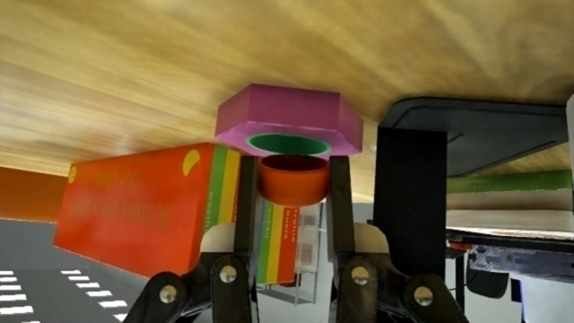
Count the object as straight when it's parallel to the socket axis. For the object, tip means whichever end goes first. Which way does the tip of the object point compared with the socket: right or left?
Left
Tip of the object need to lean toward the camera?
No
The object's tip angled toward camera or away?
toward
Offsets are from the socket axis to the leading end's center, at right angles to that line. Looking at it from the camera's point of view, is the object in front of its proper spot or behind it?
front
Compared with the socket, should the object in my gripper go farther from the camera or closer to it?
It should go farther from the camera.
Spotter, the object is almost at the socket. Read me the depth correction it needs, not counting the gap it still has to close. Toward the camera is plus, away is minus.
-19.5 mm
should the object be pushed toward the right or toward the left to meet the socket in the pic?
toward the left
